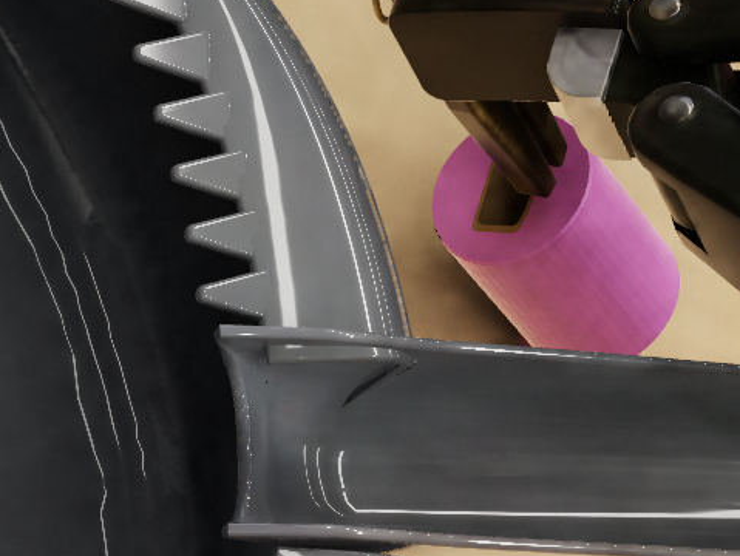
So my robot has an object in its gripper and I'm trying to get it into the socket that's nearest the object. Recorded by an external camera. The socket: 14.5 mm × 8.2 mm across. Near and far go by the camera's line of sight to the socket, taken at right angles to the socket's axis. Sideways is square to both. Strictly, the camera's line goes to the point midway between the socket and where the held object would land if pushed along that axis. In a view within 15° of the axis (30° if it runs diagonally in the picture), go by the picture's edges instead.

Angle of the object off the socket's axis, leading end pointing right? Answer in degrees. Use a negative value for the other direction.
-5.4

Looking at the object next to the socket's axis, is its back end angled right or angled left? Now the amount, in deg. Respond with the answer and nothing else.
5.4° right

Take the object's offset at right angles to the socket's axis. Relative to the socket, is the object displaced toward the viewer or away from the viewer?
Toward the viewer

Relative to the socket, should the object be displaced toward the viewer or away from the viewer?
Away from the viewer

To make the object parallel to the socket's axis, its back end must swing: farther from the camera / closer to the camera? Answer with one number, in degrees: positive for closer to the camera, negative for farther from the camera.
-4.5

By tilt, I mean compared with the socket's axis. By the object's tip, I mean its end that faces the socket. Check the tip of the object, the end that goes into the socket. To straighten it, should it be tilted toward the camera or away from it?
Toward the camera

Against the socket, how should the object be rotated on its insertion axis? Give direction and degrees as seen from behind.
Anticlockwise 6.6°
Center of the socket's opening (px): [510, 186]
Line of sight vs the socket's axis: 40.2°

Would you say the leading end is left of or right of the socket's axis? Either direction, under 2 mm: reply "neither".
Right
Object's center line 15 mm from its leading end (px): [516, 125]
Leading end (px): [543, 174]
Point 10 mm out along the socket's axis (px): [484, 155]
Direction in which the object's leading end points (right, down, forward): [0.31, 0.45, 0.84]
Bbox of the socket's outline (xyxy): [477, 147, 540, 225]
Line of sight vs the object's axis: 35.9°
